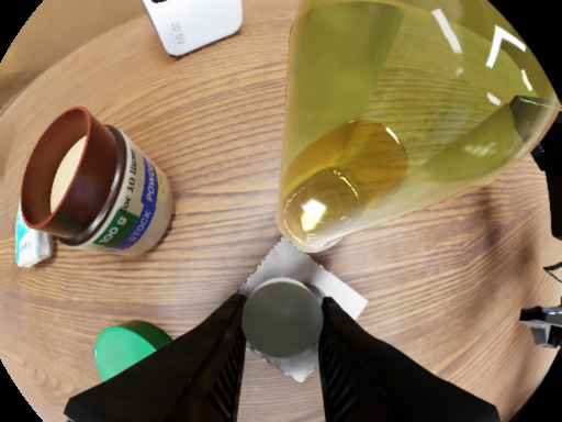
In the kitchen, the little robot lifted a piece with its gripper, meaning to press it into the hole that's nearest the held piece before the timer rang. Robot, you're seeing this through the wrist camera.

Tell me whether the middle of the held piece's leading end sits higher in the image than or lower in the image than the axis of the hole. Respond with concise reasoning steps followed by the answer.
Leading end at (281, 311), hole at (295, 316)
Gap along the axis ≈ 1.5 mm
Pushed straight in, it lands at (281, 311)
Its miss has a component of 5.9 px up in the image
Scale that way ≈ 1.91 px/mm
Offset = 5.9 / 1.91 = 3.1 mm
=> higher
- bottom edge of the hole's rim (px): (295, 350)
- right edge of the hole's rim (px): (332, 314)
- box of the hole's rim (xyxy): [258, 280, 332, 350]
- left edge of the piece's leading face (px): (247, 310)
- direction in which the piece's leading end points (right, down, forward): [0.00, 0.25, 0.97]
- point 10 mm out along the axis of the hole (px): (297, 321)
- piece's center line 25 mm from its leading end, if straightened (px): (283, 325)
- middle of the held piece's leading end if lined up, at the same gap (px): (295, 317)
